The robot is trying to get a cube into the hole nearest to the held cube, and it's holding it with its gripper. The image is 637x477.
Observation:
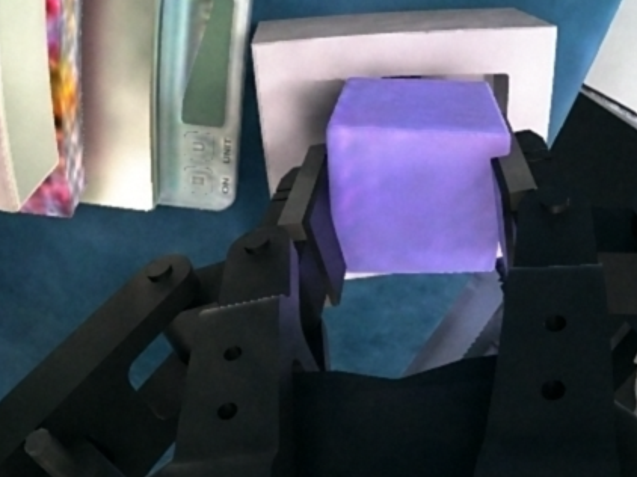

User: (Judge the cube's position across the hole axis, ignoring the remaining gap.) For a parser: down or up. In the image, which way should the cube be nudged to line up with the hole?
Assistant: down

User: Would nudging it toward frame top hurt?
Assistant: Yes

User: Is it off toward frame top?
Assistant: Yes

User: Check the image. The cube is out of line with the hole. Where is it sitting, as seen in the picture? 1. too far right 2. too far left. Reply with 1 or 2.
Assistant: 2

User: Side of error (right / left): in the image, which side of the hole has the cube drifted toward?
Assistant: Left

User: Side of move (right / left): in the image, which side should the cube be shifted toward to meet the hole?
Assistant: Right

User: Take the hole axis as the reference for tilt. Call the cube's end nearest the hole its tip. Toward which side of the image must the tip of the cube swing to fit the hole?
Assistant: Left

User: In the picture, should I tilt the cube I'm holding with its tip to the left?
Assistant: Yes

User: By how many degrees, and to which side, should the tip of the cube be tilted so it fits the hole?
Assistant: 13° to the left

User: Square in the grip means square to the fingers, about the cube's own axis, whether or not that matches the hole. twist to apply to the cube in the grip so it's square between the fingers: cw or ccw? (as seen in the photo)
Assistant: ccw

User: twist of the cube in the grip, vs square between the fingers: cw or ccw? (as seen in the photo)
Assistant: cw
